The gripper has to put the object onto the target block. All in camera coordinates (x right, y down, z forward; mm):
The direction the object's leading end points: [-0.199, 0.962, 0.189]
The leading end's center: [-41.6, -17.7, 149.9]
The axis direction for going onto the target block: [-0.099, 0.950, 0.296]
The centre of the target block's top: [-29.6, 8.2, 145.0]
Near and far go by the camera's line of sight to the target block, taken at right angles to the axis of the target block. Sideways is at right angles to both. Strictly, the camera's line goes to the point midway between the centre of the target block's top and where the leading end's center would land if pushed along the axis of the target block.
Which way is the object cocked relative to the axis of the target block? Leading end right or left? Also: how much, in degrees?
7.0° left
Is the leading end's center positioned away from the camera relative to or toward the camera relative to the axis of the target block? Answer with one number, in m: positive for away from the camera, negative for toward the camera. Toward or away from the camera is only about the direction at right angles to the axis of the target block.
+0.0152
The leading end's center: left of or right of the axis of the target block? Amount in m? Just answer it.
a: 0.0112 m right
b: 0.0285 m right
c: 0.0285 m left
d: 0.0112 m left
d
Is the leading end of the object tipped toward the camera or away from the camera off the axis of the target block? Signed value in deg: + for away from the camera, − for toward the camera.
-4.7
